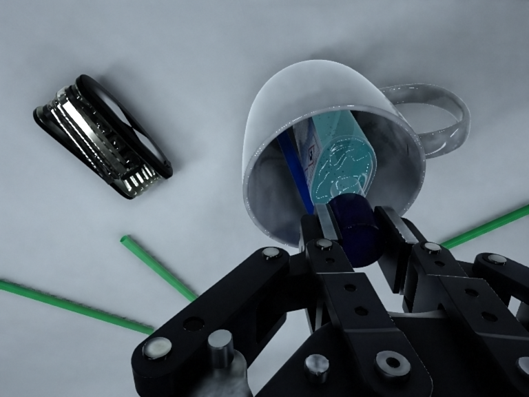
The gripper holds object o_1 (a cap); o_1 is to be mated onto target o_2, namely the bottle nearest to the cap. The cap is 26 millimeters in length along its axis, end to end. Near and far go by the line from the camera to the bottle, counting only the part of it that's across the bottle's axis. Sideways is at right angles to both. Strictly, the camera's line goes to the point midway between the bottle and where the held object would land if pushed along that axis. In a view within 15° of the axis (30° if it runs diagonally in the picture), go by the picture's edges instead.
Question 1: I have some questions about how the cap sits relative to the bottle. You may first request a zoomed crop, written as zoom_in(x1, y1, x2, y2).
zoom_in(260, 130, 410, 280)
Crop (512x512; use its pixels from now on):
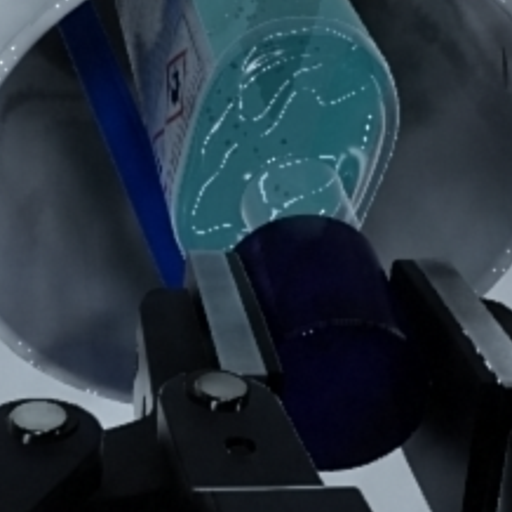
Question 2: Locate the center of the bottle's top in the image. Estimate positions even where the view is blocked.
[293, 200]
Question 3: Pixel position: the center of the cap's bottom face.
[298, 282]
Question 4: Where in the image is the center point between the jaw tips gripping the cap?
[301, 330]
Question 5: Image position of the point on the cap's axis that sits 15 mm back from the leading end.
[318, 346]
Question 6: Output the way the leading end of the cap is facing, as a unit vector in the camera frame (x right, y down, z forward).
[0.03, -0.51, 0.86]
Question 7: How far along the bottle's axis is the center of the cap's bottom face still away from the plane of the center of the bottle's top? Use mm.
17 mm
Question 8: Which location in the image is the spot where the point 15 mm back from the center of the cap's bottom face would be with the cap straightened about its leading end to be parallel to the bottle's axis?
[326, 358]
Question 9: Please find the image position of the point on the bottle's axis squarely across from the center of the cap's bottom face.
[322, 275]
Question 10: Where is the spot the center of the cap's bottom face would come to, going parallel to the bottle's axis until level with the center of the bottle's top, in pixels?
[271, 206]
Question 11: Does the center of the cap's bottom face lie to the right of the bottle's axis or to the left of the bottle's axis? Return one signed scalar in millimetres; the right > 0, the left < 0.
-3
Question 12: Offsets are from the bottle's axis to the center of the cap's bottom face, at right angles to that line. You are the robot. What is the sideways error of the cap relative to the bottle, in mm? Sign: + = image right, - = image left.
-3 mm
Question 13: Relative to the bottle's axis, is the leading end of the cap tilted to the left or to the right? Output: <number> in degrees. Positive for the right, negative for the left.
1.4
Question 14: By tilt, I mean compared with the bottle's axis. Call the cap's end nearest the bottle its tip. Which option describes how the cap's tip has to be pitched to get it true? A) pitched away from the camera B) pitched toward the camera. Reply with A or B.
B
